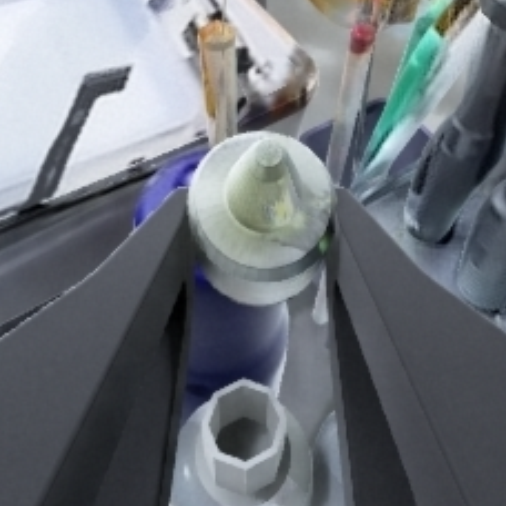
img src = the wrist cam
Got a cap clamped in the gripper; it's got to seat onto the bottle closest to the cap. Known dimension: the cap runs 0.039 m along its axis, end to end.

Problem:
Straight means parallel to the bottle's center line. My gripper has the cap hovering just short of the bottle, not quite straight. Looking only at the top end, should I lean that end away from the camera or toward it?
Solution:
Away from the camera.
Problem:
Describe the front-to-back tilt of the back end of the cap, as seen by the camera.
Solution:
Leaning toward the camera
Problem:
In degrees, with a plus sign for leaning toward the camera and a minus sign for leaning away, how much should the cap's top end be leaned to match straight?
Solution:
-16°
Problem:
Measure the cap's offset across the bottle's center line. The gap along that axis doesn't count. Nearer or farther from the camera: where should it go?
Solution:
nearer
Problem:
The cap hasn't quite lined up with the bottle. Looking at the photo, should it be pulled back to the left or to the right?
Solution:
It should be pulled back to the left.
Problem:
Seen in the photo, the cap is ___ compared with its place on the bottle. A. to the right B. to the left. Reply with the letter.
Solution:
A
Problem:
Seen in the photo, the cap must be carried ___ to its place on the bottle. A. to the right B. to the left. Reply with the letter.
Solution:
B
